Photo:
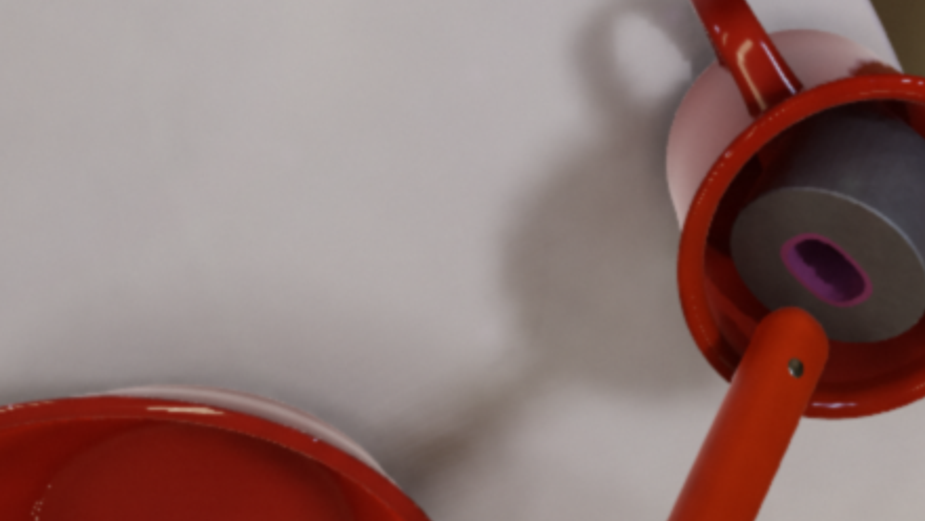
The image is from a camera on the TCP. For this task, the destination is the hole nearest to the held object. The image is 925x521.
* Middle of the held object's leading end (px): (804, 317)
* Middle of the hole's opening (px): (826, 271)
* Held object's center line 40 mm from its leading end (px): (741, 453)
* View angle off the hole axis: 48.8 deg
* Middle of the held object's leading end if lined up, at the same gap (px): (806, 312)
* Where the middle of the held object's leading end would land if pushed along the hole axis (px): (824, 275)
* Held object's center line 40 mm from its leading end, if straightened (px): (740, 452)

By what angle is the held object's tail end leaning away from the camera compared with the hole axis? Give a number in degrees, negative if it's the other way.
0.6

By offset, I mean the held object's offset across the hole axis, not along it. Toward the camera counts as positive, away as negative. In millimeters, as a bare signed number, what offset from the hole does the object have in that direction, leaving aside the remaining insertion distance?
-1.9

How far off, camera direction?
1.9 mm too far from the camera.
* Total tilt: 0.8 deg
